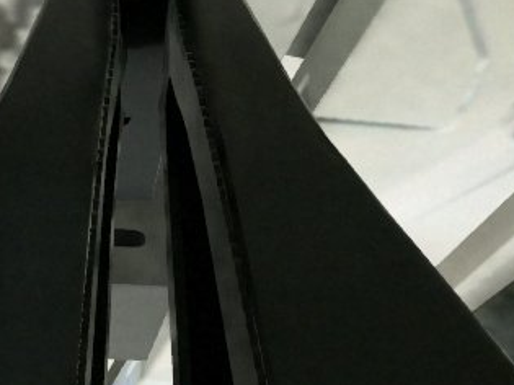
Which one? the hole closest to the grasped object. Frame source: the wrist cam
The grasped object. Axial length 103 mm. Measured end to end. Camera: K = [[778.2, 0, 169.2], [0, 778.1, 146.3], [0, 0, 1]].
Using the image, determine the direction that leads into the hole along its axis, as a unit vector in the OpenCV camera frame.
[-0.20, 0.62, 0.75]
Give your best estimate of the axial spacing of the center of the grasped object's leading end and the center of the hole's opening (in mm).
7.4
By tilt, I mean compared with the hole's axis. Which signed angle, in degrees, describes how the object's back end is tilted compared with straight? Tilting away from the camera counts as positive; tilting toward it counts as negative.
-11°
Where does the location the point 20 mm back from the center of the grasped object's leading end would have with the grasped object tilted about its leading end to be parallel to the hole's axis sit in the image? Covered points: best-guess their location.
[153, 114]
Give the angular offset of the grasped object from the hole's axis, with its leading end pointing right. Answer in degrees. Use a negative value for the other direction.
+6
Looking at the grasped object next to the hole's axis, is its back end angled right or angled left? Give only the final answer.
Left
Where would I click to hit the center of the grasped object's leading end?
[131, 195]
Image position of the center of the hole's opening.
[116, 237]
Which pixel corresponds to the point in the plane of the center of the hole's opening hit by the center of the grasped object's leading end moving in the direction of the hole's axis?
[123, 220]
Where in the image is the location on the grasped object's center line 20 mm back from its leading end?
[133, 131]
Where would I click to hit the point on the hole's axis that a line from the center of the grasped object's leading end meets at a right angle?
[123, 212]
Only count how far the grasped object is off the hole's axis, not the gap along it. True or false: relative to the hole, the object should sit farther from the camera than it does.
False
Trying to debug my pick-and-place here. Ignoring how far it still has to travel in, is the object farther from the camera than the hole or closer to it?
Farther
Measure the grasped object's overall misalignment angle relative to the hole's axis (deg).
12
